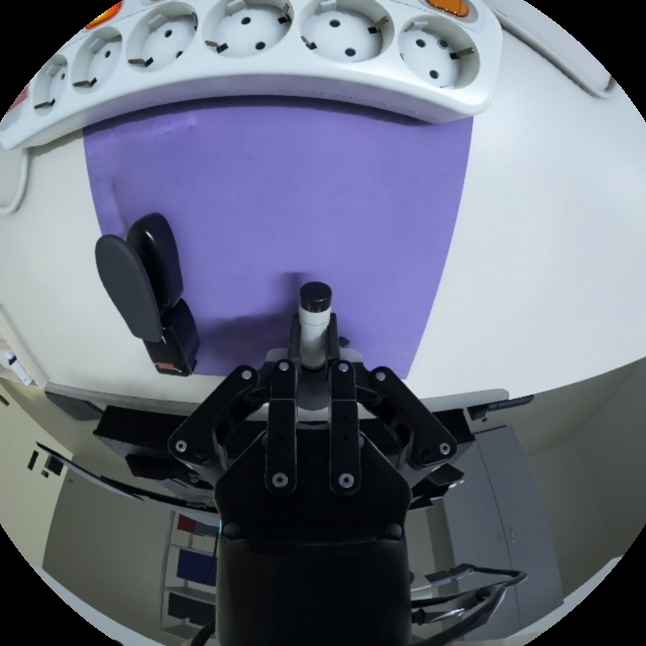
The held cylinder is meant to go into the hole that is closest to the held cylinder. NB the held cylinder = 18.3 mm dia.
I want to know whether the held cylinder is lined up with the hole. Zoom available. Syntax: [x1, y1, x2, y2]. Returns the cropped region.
[250, 250, 410, 410]
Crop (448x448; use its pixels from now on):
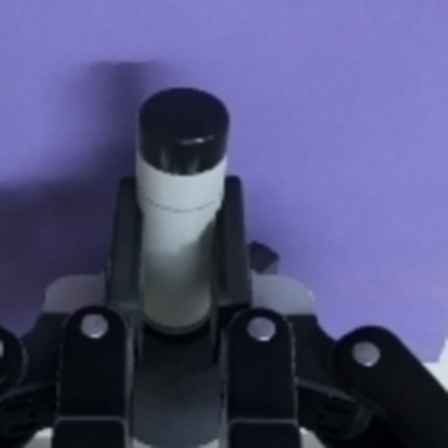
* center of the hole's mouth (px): (177, 315)
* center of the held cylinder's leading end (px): (174, 305)
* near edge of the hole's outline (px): (176, 344)
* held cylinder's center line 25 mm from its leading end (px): (178, 236)
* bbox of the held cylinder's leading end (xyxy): [138, 278, 211, 335]
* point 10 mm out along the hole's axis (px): (178, 288)
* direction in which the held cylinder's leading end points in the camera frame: [-0.06, 0.72, 0.69]
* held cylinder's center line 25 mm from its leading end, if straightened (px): (177, 230)
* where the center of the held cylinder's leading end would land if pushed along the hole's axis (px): (174, 321)

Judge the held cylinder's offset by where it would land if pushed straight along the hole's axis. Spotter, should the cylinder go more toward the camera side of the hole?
No

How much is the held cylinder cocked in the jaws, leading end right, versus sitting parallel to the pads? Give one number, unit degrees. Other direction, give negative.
-1

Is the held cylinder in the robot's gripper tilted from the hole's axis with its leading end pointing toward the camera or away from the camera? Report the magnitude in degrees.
5° away

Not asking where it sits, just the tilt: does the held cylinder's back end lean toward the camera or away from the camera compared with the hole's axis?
toward
